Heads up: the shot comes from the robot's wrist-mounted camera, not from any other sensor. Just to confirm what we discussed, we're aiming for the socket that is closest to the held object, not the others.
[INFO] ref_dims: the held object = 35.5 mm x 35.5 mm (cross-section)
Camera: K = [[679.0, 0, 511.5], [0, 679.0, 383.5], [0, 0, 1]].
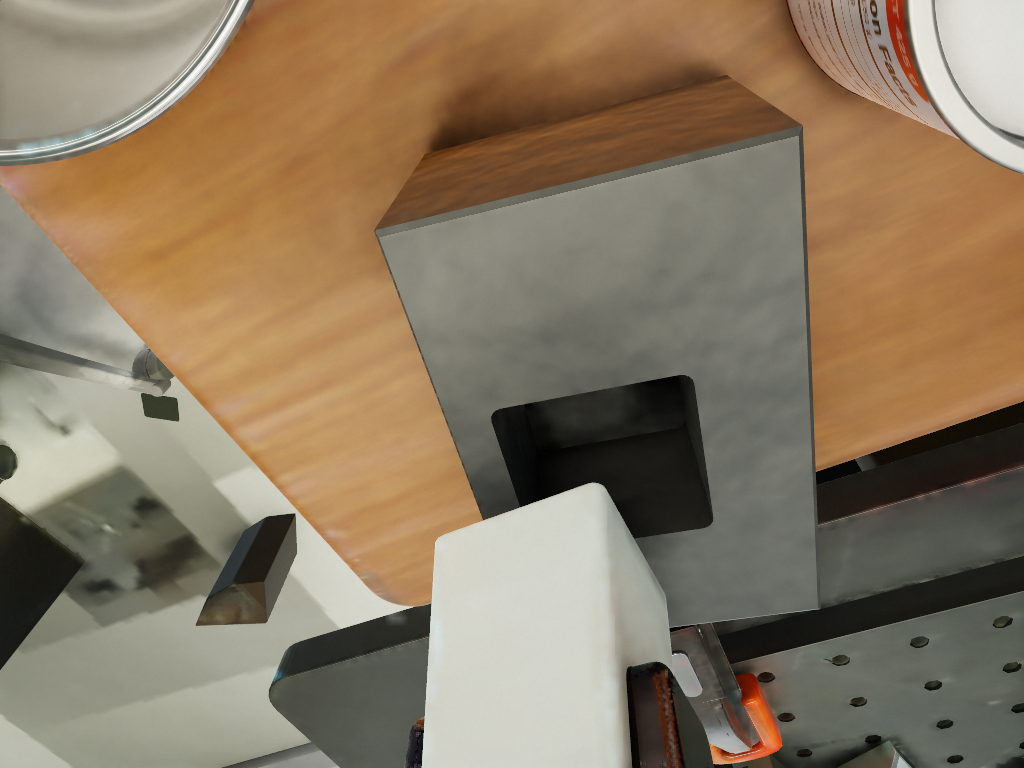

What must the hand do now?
Turn the held object 12° clockwise, as seen from its back end. Shift the held object 11.4 mm right and 16.6 mm toward the camera. Then slide it straight in.

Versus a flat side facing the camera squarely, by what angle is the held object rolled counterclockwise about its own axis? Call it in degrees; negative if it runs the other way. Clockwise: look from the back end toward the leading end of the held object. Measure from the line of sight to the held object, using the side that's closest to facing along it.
+24

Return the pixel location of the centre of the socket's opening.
(606, 471)

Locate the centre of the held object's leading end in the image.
(552, 567)

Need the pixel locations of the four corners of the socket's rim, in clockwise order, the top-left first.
(487, 411), (692, 372), (714, 526), (535, 553)

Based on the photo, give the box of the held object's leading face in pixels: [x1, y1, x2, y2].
[431, 475, 668, 642]

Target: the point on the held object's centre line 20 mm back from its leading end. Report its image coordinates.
(555, 654)

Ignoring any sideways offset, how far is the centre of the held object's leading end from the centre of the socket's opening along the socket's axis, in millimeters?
9.1 mm

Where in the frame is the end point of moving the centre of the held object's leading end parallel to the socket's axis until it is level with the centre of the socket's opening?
(552, 534)

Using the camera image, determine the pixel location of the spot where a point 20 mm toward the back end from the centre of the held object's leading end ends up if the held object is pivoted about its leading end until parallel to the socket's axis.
(552, 653)

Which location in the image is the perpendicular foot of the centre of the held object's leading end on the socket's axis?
(609, 502)
